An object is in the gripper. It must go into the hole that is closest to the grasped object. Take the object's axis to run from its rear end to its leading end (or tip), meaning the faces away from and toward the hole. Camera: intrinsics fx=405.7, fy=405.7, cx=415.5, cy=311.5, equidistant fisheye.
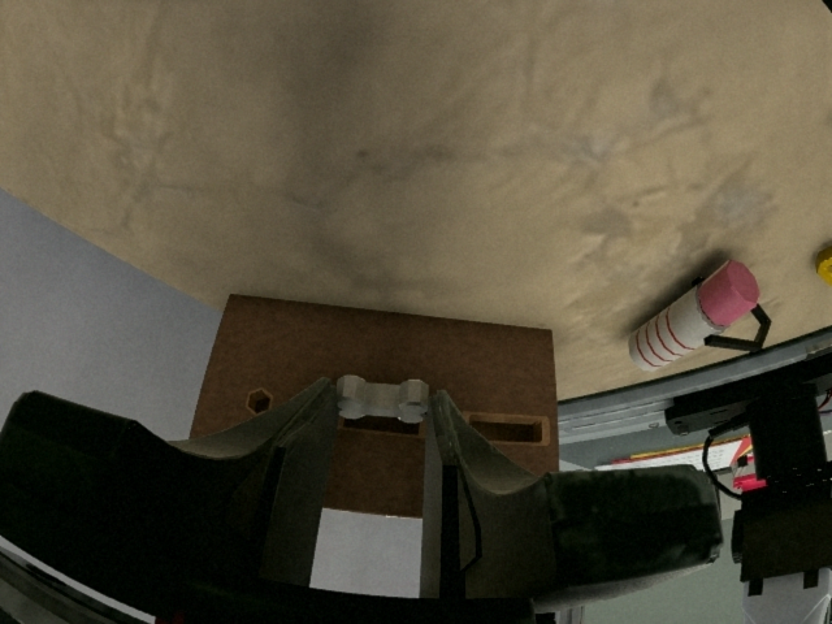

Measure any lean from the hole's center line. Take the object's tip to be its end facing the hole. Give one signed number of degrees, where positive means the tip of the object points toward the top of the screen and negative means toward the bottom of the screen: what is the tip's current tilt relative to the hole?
-8.8
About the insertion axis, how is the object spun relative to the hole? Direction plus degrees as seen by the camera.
CCW 2.0°
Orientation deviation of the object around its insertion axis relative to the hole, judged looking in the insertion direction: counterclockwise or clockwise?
counterclockwise
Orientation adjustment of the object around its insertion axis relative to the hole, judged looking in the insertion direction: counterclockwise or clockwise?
clockwise
